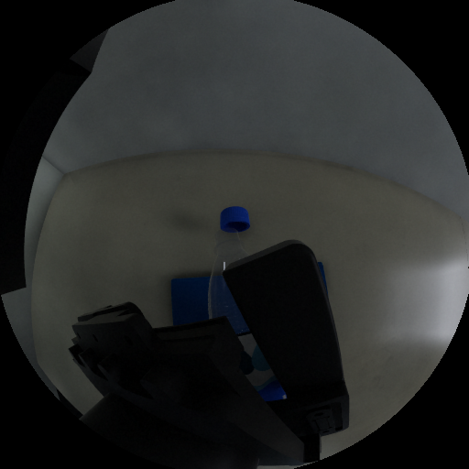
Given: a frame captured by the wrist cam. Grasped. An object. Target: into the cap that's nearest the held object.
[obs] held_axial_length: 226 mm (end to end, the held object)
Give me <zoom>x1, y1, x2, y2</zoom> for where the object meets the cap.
<zoom>170, 200, 270, 300</zoom>
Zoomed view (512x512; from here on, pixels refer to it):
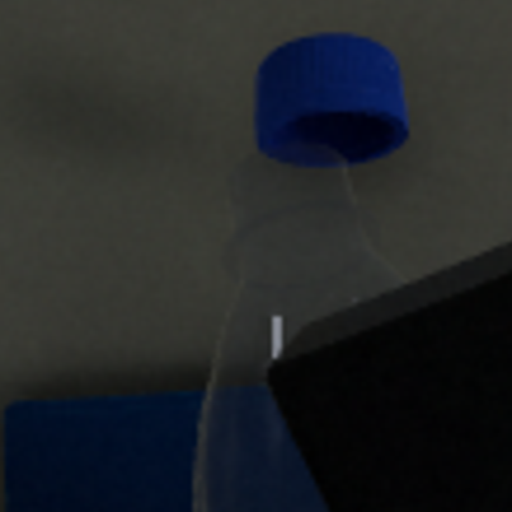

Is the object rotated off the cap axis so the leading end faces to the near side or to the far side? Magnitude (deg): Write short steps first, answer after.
If it were straight, the object would be seen about 69° from end-on
It's seen about 56° from end-on
Its back end leans 69 - 56 = 13° to the near side, so its leading end points to the far side
Answer: far side, 13°

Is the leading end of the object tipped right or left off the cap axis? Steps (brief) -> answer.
Leading end at (285, 179)
20 mm back along its center line: (305, 262)
If it were straight, that would be at (290, 272)
The difference has a component of 16.5 px right
At about 5.12 px/mm, that's 16.5 / 5.12 = 3.2 mm
Its back end leans asin(3.2 / 20) = 9° that way, so its leading end points left
Answer: left
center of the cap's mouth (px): (332, 139)
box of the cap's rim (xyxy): [269, 111, 396, 163]
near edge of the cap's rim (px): (332, 111)
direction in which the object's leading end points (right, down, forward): [-0.22, -0.81, 0.55]
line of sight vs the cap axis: 66°
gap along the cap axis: 7.2 mm
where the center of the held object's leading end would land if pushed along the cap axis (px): (284, 147)
